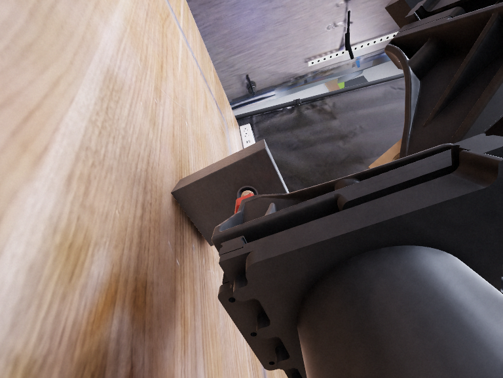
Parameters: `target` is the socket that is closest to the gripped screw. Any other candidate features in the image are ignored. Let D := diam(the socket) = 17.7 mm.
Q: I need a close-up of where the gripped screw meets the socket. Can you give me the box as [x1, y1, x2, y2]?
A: [190, 140, 290, 240]
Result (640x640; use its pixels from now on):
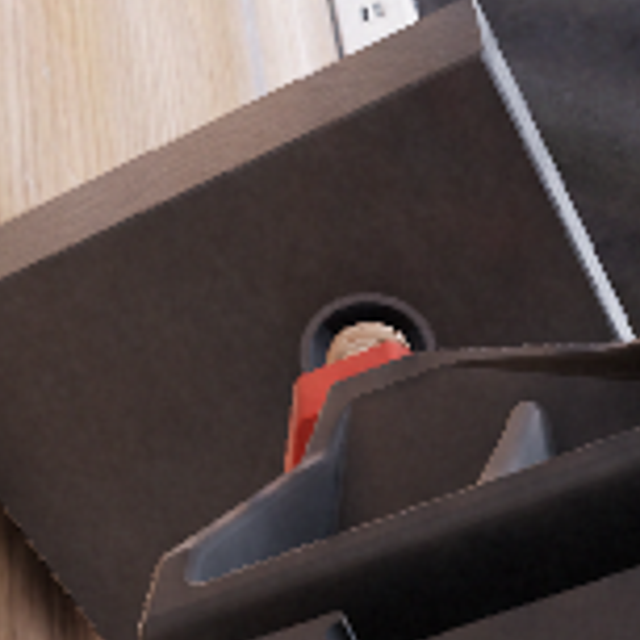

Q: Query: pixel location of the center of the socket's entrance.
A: (368, 355)

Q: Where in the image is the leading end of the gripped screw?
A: (368, 358)

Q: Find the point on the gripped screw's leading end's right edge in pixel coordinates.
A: (410, 358)

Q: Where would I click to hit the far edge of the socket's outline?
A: (366, 405)

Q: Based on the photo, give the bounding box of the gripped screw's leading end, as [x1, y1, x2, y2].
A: [326, 319, 409, 395]

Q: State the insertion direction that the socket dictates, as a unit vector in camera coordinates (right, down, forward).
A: [0.00, -0.45, 0.89]

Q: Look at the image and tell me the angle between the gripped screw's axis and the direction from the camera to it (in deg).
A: 25.7

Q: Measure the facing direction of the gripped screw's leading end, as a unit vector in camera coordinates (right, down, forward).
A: [-0.08, -0.40, 0.91]

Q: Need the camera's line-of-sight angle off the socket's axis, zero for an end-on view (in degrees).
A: 28.5

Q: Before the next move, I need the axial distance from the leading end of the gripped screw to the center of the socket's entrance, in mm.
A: 6.9

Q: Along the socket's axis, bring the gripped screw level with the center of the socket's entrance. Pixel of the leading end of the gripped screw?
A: (368, 335)

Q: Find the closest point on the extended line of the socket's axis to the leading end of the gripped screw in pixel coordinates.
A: (367, 377)

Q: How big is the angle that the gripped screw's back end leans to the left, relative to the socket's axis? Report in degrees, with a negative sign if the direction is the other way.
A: -4.4

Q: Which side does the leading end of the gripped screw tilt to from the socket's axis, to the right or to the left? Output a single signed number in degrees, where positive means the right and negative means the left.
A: -4.4

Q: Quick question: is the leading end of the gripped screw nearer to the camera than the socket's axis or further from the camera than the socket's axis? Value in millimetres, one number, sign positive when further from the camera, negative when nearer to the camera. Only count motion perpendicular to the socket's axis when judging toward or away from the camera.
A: -3.2

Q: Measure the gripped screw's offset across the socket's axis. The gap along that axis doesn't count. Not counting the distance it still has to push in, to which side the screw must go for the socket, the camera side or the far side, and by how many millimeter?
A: To the far side, 3.2 mm.

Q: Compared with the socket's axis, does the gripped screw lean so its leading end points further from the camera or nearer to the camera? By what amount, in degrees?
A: 3.3° further
